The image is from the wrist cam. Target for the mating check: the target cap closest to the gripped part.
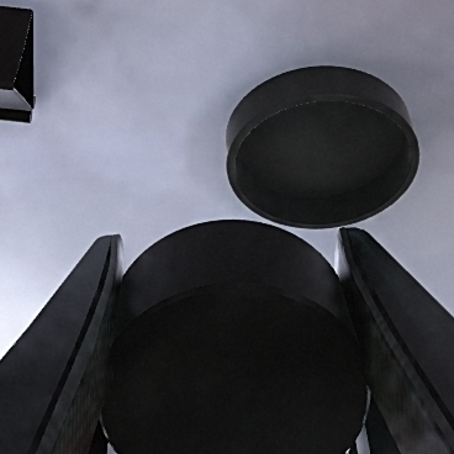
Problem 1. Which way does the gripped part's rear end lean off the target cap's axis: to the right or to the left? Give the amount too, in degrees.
right, 3°
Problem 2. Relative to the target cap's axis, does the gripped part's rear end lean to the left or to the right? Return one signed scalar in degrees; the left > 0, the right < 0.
-3
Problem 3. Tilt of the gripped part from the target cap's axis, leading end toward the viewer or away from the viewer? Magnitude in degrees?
away, 18°
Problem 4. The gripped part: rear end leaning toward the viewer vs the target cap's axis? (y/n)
yes
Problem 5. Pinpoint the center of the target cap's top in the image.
(322,168)
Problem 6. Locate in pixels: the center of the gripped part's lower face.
(229,321)
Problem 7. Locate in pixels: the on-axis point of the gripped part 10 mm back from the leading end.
(233,381)
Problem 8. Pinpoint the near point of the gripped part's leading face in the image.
(214,218)
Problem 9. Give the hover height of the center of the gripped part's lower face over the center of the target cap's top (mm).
26.3 mm
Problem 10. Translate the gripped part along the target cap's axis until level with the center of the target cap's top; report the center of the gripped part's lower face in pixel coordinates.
(227,170)
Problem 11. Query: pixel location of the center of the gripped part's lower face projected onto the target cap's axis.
(347,319)
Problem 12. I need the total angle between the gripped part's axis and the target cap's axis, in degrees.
18°
